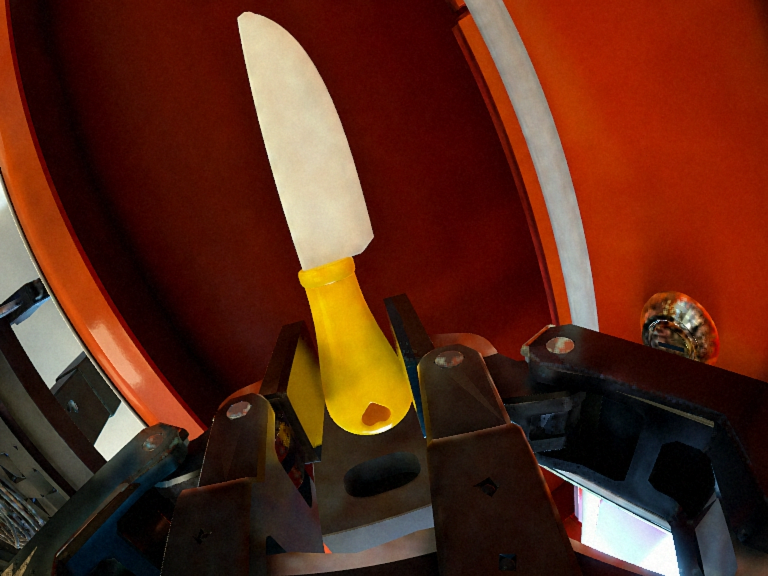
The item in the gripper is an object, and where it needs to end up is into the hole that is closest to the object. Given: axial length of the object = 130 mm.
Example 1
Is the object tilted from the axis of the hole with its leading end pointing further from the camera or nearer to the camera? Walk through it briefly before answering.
Leading end at (379, 426)
50 mm back along its center line: (332, 283)
If it were straight, that would be at (333, 285)
The difference has a component of 1.8 px further from the camera
At about 1.09 px/mm, that's 1.8 / 1.09 = 1.7 mm
Its back end leans asin(1.7 / 50) = 2° that way, so its leading end points nearer to the camera
Final answer: nearer
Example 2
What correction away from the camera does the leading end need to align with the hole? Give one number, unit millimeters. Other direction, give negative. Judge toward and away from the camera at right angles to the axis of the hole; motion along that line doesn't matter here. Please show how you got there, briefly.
Leading end at (379, 426), hole at (381, 473)
Gap along the axis ≈ 17.7 mm
Pushed straight in, it lands at (391, 460)
Its miss has a component of 9.4 px further from the camera
Scale that way ≈ 2.05 px/mm
Offset = 9.4 / 2.05 = 4.6 mm
Final answer: -4.6
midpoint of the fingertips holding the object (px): (352, 338)
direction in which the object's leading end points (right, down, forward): [0.25, 0.92, 0.30]
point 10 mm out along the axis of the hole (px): (374, 455)
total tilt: 2°
